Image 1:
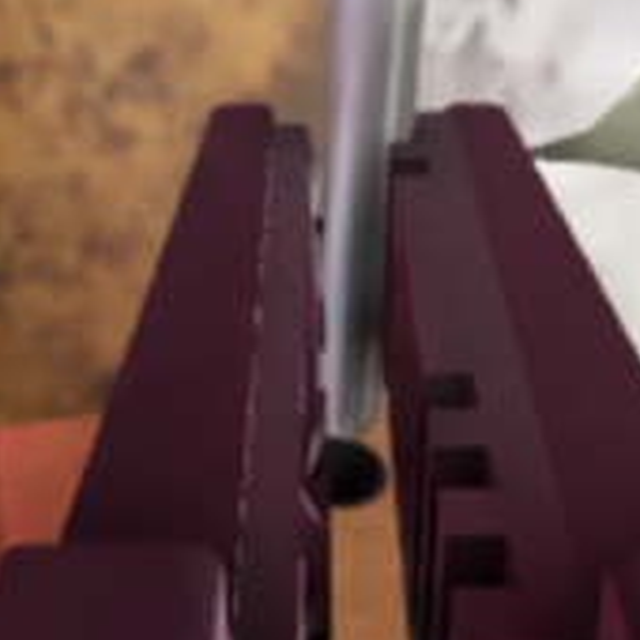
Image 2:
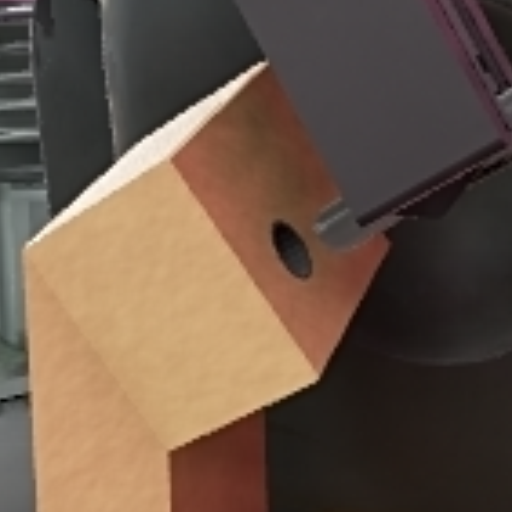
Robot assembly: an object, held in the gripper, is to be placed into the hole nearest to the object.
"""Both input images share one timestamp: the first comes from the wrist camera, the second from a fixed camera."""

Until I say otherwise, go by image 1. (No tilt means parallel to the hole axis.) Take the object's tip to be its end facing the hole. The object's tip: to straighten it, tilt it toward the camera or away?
Toward, by 3°.
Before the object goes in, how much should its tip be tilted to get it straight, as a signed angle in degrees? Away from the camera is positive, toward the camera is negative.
-3°
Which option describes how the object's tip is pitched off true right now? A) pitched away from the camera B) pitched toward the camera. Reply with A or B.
A
